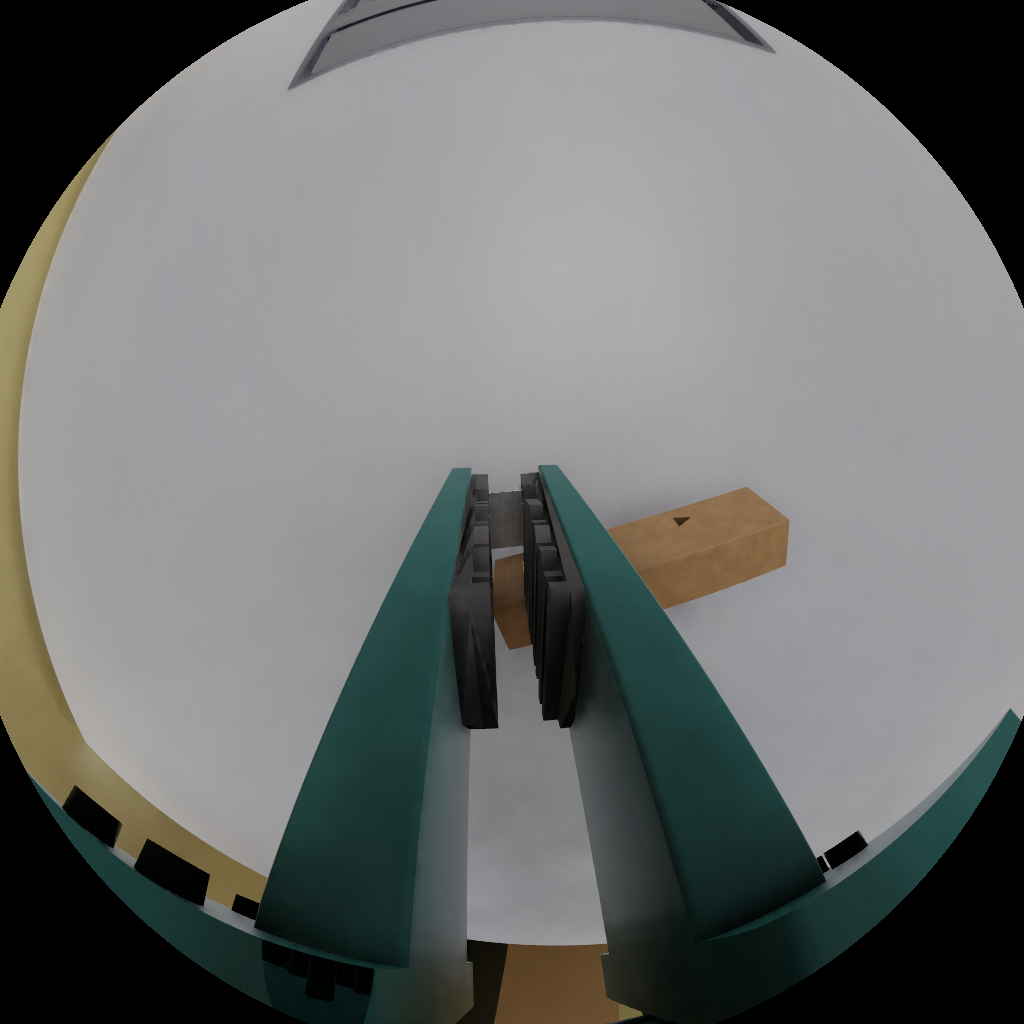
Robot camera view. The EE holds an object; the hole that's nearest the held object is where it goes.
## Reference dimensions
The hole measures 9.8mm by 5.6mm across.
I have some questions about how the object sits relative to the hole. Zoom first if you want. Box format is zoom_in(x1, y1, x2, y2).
zoom_in(430, 460, 600, 630)
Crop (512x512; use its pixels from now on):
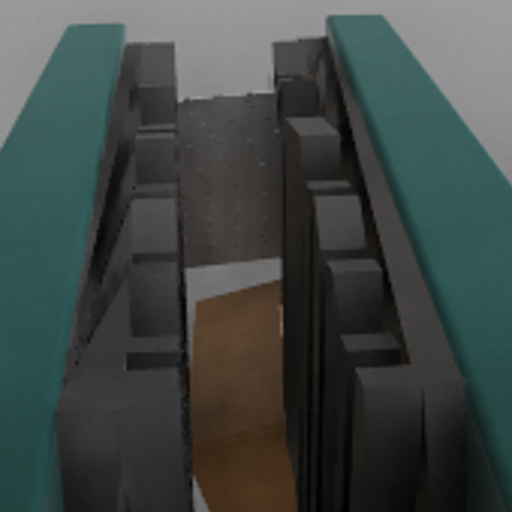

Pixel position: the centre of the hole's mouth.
(338,302)

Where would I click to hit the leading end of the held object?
(223,248)

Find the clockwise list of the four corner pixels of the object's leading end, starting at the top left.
(162,240), (273,228), (286,256), (170,270)

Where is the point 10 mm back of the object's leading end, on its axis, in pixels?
(219,129)

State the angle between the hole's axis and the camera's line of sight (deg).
58

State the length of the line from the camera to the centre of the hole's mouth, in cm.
9.2 cm

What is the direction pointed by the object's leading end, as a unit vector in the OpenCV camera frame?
[0.02, 0.91, 0.42]

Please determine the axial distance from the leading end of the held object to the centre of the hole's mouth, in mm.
8

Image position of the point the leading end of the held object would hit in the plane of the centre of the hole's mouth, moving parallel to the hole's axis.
(254,330)

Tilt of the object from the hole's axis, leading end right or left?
Left

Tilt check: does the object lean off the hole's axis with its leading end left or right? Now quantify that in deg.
17 deg left

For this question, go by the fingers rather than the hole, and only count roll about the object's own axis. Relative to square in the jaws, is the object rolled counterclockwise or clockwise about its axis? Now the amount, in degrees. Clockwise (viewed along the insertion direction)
9 deg counterclockwise

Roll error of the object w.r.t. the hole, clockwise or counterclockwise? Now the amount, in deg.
12 deg counterclockwise

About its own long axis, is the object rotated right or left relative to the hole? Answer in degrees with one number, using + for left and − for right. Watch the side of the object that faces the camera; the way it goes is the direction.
-12

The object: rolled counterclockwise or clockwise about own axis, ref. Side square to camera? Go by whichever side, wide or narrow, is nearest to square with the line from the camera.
Counterclockwise
